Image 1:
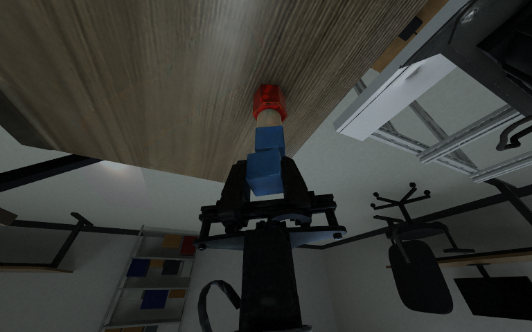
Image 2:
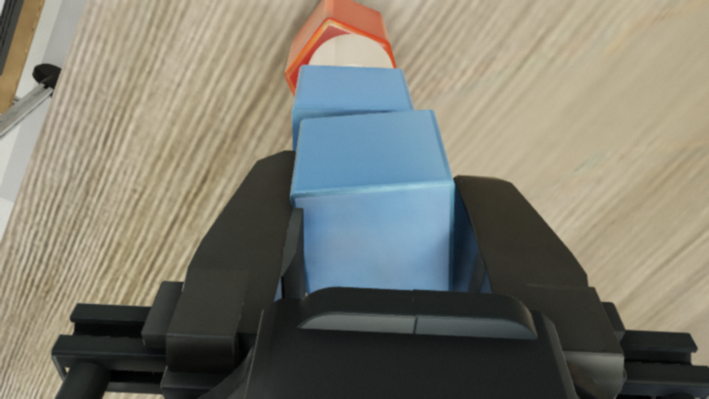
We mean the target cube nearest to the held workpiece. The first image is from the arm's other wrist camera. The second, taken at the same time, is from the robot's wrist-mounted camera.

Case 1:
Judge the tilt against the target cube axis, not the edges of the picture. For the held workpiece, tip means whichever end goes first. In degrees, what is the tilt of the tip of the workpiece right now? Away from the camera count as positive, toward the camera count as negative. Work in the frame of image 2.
-4°
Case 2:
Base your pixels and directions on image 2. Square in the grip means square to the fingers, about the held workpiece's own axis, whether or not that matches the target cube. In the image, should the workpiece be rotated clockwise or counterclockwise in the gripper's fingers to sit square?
clockwise
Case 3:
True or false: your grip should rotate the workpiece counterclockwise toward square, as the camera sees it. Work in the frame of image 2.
False
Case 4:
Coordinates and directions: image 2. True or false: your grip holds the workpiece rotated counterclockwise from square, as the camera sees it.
True
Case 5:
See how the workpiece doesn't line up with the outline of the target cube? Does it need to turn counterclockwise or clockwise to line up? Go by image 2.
clockwise
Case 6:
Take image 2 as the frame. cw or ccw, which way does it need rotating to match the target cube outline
cw
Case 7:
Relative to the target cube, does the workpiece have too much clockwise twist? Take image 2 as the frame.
No.
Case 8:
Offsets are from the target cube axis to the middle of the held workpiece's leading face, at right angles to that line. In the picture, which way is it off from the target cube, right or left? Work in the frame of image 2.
right
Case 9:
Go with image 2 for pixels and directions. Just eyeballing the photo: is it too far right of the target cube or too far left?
It's too far right.
